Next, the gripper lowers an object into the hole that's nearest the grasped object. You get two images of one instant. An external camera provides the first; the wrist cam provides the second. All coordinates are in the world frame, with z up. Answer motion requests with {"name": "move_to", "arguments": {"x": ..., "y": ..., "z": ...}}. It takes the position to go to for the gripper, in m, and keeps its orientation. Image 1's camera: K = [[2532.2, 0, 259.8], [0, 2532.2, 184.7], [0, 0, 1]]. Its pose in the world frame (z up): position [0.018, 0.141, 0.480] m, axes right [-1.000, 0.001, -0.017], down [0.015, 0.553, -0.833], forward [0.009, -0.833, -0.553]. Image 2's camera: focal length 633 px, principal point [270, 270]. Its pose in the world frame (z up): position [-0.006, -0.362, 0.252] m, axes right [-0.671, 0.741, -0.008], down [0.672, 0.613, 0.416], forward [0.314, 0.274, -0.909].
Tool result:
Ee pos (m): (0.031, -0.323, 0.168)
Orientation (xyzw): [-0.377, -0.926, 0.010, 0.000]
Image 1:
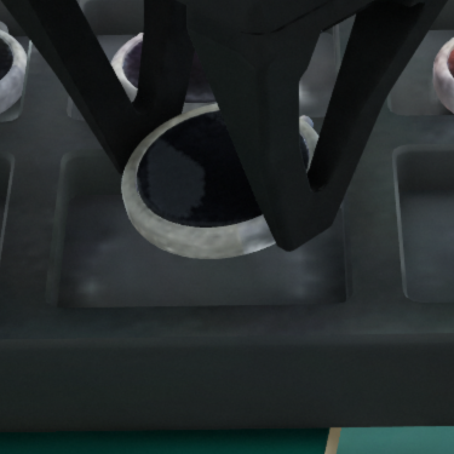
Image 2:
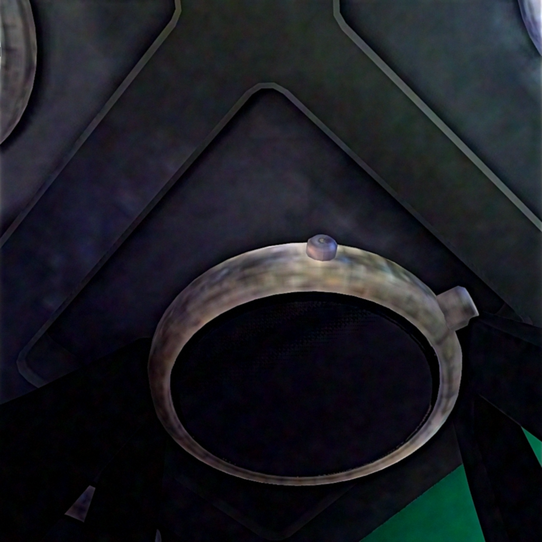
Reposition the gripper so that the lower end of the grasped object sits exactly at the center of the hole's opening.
{"name": "move_to", "arguments": {"x": 0.037, "y": -0.324, "z": 0.159}}
